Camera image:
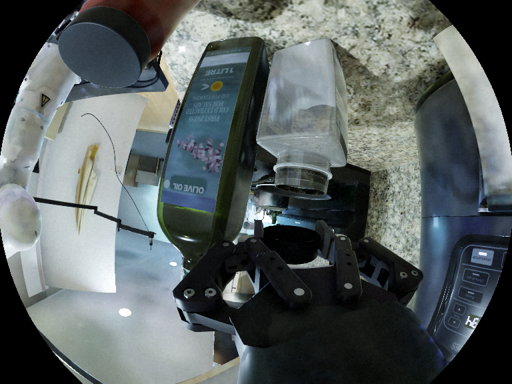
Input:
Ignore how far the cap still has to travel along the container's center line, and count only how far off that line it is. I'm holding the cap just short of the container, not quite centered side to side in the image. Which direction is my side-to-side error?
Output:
Leftward.

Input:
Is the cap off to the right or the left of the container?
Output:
It's off to the left.

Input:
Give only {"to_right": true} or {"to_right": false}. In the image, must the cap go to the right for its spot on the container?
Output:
{"to_right": true}

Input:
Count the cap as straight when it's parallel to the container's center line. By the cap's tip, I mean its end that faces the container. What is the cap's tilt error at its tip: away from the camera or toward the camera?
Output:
The tip is off by 11° toward the camera.

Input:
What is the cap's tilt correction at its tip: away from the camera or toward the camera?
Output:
The tip needs 11° away from the camera.

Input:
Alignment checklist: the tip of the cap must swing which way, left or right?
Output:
right

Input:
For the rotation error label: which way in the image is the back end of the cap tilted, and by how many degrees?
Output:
Right, 3°
